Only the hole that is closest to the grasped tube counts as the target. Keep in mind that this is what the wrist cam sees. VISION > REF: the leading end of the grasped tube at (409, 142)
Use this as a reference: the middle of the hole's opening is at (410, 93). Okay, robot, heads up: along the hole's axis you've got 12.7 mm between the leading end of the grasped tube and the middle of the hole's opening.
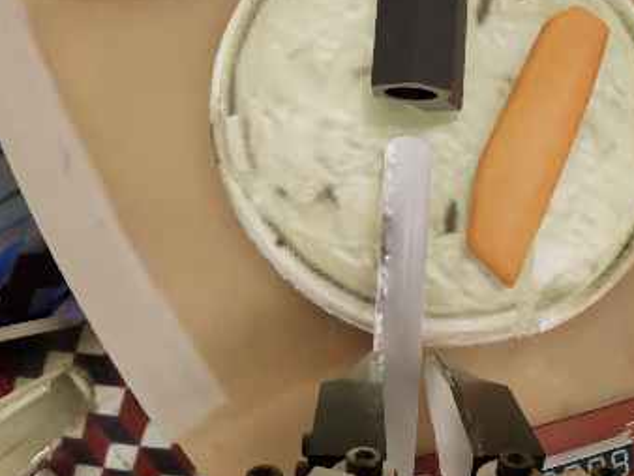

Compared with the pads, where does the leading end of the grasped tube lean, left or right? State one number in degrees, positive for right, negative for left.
1

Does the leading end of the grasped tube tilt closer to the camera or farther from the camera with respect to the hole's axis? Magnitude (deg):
farther, 11 degrees

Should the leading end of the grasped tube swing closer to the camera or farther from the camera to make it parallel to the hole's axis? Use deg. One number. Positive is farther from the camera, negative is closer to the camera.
-11

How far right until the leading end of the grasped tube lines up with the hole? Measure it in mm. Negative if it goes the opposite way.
-0.6

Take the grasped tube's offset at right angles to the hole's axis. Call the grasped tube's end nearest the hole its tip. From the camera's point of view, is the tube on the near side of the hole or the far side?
The far side.

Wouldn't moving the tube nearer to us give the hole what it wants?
Yes

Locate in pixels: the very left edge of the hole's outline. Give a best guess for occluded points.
(383, 92)

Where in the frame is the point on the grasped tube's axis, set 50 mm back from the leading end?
(399, 321)

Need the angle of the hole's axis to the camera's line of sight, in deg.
76 degrees

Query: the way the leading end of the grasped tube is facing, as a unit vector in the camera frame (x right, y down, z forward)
[0.06, -1.00, -0.06]

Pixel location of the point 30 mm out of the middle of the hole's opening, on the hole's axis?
(403, 202)

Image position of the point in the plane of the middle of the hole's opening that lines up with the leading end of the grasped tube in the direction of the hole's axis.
(412, 99)
